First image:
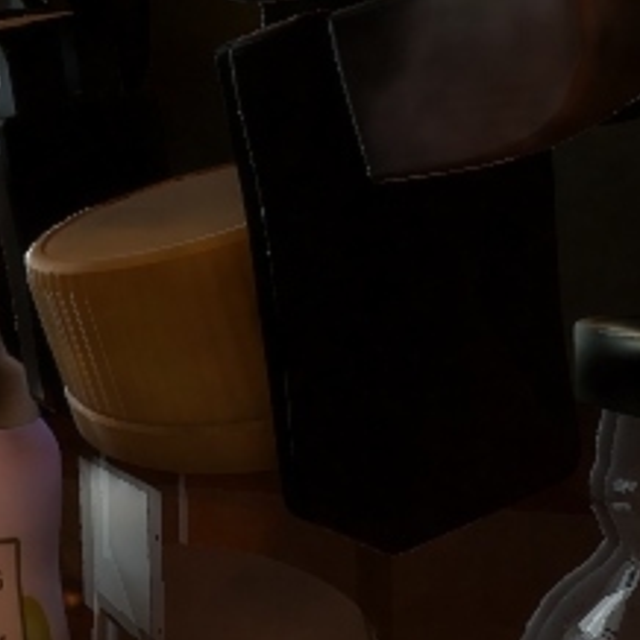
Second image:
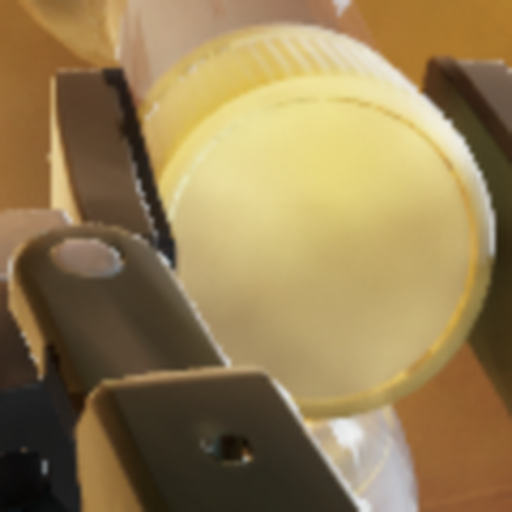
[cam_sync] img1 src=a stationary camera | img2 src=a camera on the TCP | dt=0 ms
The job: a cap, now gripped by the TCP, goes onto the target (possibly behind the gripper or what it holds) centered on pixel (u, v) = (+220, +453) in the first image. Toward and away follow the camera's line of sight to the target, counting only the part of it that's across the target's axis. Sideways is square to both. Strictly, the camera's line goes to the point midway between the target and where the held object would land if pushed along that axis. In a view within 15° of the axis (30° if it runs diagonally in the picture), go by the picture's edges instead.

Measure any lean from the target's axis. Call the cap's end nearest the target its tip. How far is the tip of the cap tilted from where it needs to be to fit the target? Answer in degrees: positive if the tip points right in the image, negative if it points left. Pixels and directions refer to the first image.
+12°

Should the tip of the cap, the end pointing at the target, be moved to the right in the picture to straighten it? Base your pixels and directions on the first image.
No

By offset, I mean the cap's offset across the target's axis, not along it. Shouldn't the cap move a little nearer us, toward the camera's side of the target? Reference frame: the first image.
Yes

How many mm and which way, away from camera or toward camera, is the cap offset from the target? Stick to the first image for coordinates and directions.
2.4 mm away from the camera.

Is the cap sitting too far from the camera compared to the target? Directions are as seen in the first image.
Yes

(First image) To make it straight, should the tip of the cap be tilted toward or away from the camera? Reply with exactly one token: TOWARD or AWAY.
TOWARD

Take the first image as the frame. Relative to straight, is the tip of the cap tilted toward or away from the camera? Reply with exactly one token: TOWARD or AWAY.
AWAY

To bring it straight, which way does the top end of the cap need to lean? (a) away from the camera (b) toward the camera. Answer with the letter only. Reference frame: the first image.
a

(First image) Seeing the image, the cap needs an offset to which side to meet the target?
The left

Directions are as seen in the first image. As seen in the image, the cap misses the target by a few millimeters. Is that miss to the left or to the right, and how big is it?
To the right, 1.7 mm

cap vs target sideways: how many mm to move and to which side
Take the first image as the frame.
1.7 mm, left
